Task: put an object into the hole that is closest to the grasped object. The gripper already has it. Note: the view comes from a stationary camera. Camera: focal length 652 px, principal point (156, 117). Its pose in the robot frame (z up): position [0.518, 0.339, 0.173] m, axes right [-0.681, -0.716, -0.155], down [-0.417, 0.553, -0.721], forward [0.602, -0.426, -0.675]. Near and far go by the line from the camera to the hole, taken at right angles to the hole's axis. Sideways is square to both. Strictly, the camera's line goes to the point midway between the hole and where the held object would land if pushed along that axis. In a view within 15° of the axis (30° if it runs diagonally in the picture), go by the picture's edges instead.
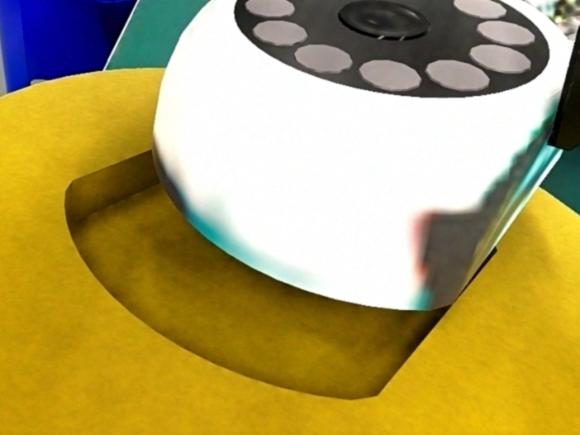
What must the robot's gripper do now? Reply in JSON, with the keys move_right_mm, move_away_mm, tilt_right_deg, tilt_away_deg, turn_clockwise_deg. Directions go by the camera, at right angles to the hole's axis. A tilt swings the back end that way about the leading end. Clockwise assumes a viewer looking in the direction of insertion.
{"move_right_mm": -8.7, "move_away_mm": -17.1, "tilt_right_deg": 5, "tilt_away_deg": 10, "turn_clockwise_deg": 0}
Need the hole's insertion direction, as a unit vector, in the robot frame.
[0.00, 0.41, -0.91]
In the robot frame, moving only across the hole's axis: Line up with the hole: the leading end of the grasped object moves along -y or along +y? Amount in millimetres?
17.5 mm +y
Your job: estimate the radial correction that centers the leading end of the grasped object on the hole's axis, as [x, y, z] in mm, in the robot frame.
[0.5, 17.5, 7.8]
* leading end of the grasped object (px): (354, 150)
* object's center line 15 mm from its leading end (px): (368, 86)
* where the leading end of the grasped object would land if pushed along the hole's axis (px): (341, 188)
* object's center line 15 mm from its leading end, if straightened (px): (376, 82)
